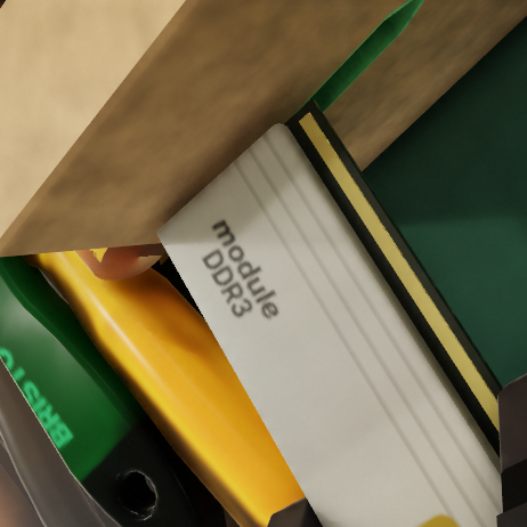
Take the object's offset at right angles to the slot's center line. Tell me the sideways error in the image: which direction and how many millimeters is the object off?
Left, 20.5 mm
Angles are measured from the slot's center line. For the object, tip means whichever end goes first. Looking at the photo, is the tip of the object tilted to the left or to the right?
To the right.
